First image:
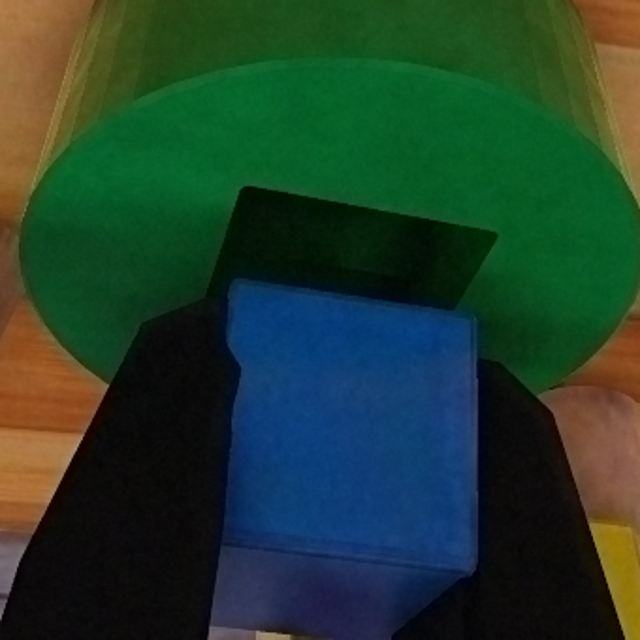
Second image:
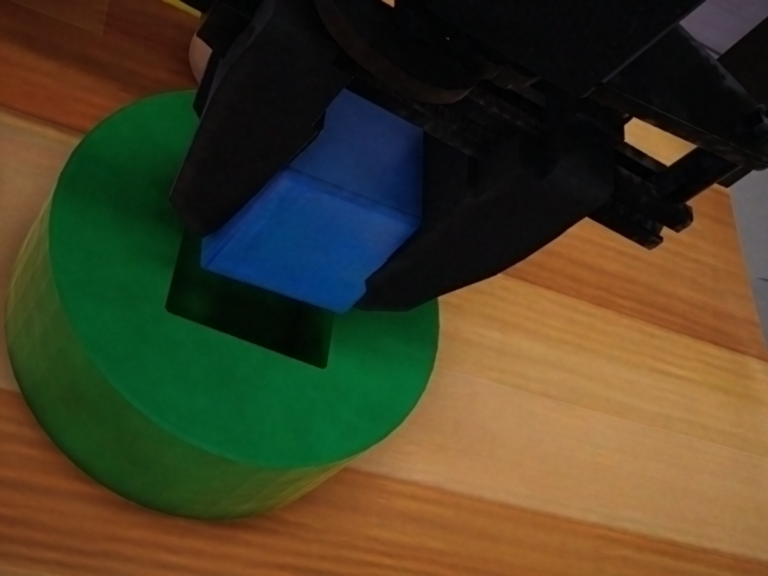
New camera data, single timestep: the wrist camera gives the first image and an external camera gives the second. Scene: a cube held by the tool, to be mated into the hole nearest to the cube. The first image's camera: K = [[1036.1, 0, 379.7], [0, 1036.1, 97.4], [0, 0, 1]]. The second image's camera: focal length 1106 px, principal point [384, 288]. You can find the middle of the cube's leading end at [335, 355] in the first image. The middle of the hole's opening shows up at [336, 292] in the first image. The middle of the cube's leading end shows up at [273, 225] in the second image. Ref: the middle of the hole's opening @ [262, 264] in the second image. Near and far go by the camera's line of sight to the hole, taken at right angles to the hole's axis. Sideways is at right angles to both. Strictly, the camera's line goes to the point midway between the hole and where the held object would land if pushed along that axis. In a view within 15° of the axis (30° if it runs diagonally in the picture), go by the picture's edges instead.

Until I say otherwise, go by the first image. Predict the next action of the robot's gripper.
Swing the cube's rear end 5° right and 4° closer to the camera, pivoting on its leading end. Twist it 7° clockwise, as seen from its rear end. Move the cube 4.8 mm closer to the camera. Then slide it straight in.
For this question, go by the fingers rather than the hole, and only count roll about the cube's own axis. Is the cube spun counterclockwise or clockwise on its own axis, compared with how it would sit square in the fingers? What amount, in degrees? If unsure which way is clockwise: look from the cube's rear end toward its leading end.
counterclockwise, 6°
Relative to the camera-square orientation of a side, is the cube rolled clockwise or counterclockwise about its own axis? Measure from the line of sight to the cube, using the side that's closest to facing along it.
clockwise
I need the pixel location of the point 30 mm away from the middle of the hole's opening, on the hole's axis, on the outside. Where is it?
[334, 527]
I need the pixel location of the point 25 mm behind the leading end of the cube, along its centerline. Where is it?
[315, 563]
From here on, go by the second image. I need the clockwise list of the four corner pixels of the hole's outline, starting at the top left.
[201, 161], [347, 224], [326, 370], [164, 310]
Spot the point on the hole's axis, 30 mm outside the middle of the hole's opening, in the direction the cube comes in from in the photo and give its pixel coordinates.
[339, 178]
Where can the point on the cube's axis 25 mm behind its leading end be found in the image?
[347, 144]
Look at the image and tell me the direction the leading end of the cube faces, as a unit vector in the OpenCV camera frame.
[-0.56, 0.50, 0.66]
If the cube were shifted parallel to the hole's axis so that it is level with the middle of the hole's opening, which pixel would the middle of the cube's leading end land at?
[259, 241]
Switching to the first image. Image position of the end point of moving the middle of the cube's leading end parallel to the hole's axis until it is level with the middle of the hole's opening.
[336, 315]
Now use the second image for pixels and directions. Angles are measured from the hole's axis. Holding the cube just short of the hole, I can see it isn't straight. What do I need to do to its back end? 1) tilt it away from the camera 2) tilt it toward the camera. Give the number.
2
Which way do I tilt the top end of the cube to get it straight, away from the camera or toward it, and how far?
Toward the camera, 6 degrees
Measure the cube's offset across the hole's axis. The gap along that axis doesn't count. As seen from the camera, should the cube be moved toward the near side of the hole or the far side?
near
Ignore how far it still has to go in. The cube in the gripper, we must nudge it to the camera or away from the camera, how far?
To the camera, 3.7 mm.
